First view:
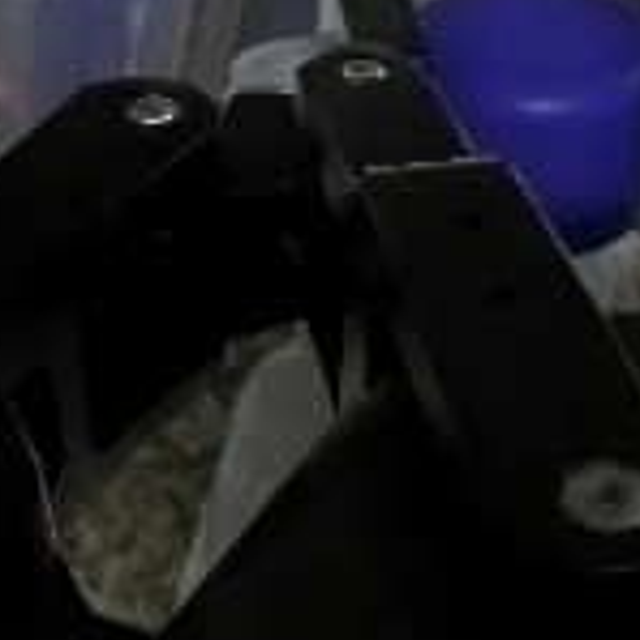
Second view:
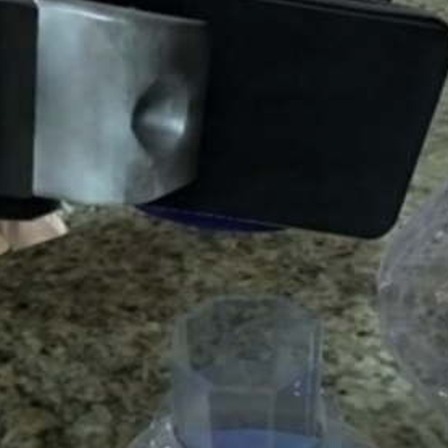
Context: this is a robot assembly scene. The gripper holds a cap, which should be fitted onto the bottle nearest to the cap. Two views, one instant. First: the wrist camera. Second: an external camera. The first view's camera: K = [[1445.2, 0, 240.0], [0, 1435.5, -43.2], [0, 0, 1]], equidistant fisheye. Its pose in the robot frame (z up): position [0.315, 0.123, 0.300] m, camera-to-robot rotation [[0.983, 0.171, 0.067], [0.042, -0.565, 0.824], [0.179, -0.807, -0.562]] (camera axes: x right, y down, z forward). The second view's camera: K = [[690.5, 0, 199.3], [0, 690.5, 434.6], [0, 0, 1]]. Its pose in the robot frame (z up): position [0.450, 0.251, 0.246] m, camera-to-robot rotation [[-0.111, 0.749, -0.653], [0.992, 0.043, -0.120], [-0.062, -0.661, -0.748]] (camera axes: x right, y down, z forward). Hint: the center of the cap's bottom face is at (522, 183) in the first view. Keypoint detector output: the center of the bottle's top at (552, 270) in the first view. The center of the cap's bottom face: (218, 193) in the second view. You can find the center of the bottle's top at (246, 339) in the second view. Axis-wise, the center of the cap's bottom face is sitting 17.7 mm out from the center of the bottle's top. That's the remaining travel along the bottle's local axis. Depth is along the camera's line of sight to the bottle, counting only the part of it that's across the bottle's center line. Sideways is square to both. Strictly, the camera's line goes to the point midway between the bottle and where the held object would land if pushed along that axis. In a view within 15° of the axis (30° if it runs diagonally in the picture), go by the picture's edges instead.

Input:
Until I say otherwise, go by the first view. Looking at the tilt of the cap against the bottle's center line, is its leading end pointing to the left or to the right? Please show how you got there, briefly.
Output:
Leading end at (522, 183)
20 mm back along its center line: (533, 29)
If it were straight, that would be at (578, 47)
The difference has a component of 49.1 px to the left
At about 9.43 px/mm, that's 49.1 / 9.43 = 5.2 mm
Its upper end leans asin(5.2 / 20) = 15° that way, so its leading end points to the right
Answer: right
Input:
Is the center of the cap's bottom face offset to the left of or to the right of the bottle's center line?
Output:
left
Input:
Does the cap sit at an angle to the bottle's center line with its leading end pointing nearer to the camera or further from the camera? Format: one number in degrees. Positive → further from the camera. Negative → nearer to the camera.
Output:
-2
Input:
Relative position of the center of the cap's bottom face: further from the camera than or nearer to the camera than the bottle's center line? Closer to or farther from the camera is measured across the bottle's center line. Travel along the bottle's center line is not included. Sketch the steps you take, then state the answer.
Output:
The first view: leading end at (522, 183), bottle at (552, 270)
The second view: leading end at (218, 193), bottle at (246, 339)
Let g be the gap along the axis, d the offset away from the first view's camera, and s the offset to the right in the first view
s ≈ -7.5 mm
In the first view it looks 7.5 mm out along the axis: 0.74 g + 0.67 d + 0.02 s = 7.5
In the second view it looks 20.2 mm out along the axis: 0.76 g - 0.3 d - 0.58 s = 20.2
Solving: g = 17.7 mm, d = -8.1 mm
Answer: nearer
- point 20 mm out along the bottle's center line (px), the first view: (606, 154)
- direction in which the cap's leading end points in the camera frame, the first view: [0.04, 0.90, 0.44]
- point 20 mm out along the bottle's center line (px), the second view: (245, 218)
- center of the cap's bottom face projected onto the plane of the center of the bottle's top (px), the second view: (222, 296)
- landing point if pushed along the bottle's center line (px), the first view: (477, 287)
